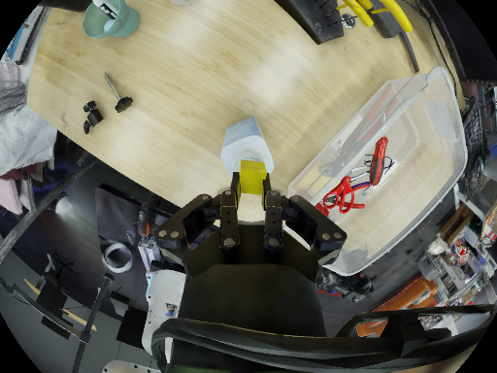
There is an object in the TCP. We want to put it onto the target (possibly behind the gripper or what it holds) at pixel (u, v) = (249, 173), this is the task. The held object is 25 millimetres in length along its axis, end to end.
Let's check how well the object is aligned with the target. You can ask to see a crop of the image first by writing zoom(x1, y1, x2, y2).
zoom(200, 120, 300, 220)
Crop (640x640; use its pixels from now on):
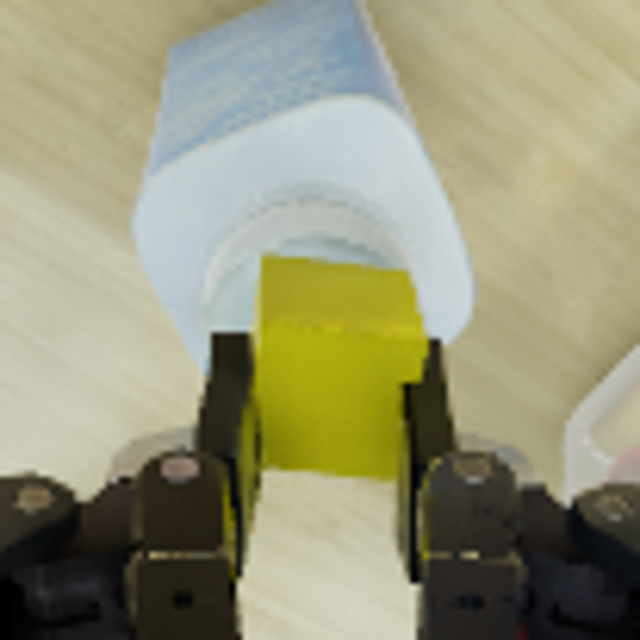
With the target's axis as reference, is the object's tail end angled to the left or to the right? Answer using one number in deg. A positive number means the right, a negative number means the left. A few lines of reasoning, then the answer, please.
Leading end at (325, 328)
20 mm back along its center line: (330, 387)
If it were straight, that would be at (331, 389)
The difference has a component of 0.0 px to the right
At about 6.47 px/mm, that's 0.0 / 6.47 = 0.0 mm
Its tail end leans asin(0.0 / 20) = 0° that way
So: 0
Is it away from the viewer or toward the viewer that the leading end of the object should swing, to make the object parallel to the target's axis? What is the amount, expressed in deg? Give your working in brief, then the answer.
If it were straight, the object would be seen about 28° from end-on
It's seen about 27° from end-on
Its tail end leans 28 - 27 = 1° toward the viewer, so its leading end points away from the viewer
So: 1 deg toward
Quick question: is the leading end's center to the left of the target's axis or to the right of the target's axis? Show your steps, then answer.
Leading end at (325, 328), target at (314, 341)
Gap along the axis ≈ 3.0 mm
Pushed straight on, it lands at (324, 320)
Its miss has a component of 11.8 px to the right
Scale that way ≈ 5.83 px/mm
Offset = 11.8 / 5.83 = 2.0 mm
So: Right
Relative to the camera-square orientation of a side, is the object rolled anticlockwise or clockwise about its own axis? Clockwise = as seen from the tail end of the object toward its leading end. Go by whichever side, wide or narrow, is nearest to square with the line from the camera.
Clockwise
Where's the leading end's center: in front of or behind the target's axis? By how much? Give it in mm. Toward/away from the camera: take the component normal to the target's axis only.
3.7 mm in front
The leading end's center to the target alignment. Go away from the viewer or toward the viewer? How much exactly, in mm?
3.7 mm away
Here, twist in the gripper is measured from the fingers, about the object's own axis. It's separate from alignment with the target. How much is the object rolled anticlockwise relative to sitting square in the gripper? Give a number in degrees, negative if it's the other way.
-8
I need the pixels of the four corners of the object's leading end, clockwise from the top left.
(261, 251), (411, 270), (384, 401), (242, 385)
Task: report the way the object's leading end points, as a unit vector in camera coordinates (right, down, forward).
[-0.03, -0.52, 0.85]
